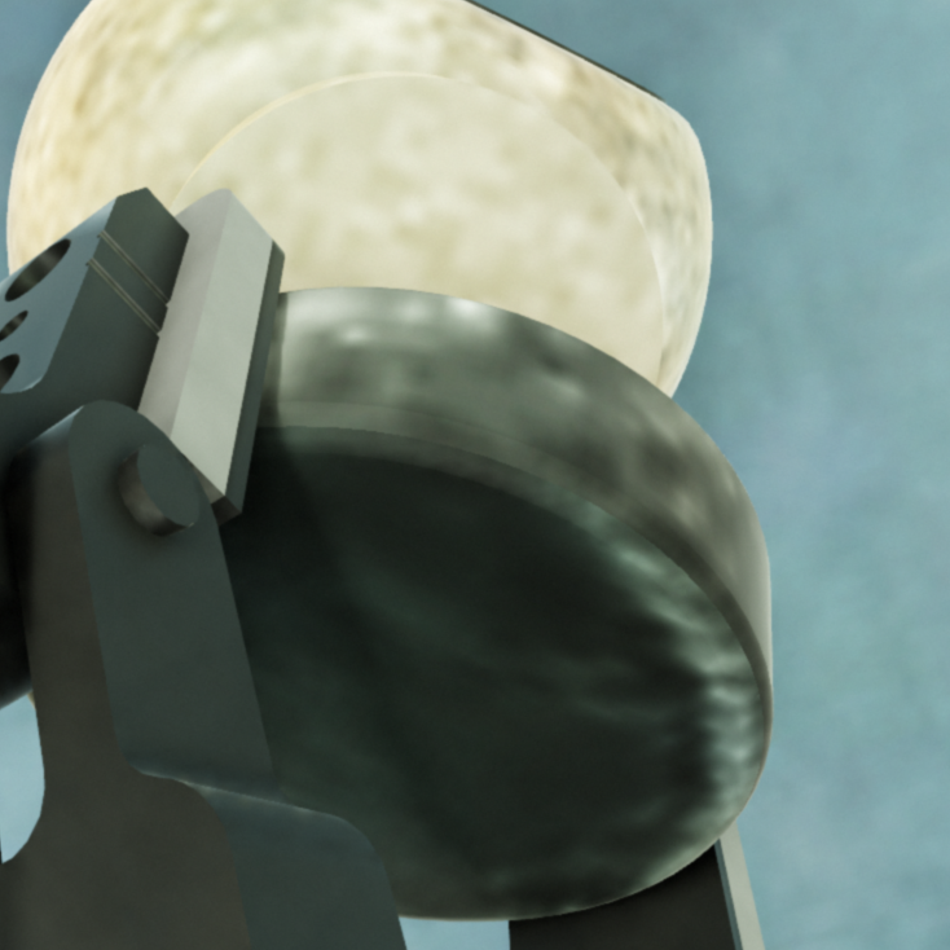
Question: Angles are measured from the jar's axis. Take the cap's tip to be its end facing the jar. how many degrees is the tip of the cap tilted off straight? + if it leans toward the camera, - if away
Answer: +18.1°
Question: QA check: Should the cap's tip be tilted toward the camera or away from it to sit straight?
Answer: The tip should be tilted 18.1° away from the camera.
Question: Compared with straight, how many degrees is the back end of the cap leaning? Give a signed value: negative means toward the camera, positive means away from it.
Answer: +18.1°
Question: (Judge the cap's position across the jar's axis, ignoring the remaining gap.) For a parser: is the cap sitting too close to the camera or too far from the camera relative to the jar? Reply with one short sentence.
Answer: It is too far from the camera.
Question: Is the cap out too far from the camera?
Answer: Yes
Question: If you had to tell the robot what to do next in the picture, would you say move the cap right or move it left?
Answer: I'd say move it right.
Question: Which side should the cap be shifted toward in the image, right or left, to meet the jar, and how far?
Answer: Right, 6 mm
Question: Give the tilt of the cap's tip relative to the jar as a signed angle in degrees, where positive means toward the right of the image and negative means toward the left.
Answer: +21.2°
